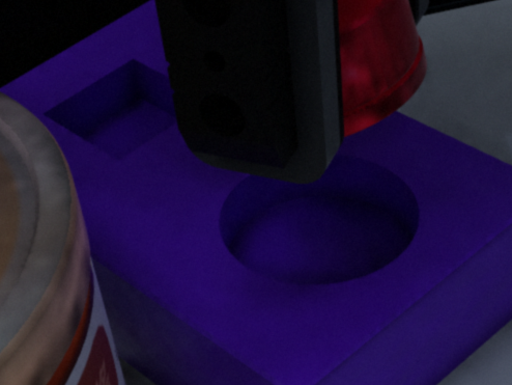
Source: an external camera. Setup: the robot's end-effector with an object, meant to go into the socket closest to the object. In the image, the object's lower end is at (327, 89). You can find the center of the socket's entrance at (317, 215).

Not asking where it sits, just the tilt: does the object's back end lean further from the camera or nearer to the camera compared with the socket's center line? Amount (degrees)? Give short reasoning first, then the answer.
If it were straight, the object would be seen about 56° from end-on
It's seen about 62° from end-on
Its back end leans 62 - 56 = 6° further from the camera, so its leading end points nearer to the camera
So: 6° further
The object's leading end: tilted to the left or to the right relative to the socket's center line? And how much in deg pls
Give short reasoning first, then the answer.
Leading end at (327, 89)
10 mm back along its center line: (308, 29)
If it were straight, that would be at (324, 30)
The difference has a component of 15.3 px to the left
At about 6.94 px/mm, that's 15.3 / 6.94 = 2.2 mm
Its back end leans asin(2.2 / 10) = 13° that way, so its leading end points to the right
So: 13° right
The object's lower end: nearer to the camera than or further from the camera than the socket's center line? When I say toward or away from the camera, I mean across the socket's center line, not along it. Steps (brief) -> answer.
Leading end at (327, 89), socket at (317, 215)
Gap along the axis ≈ 22.4 mm
Pushed straight in, it lands at (334, 205)
Its miss has a component of 8.9 px further from the camera
Scale that way ≈ 3.93 px/mm
Offset = 8.9 / 3.93 = 2.3 mm
So: further
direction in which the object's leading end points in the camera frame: [0.33, 0.69, 0.64]
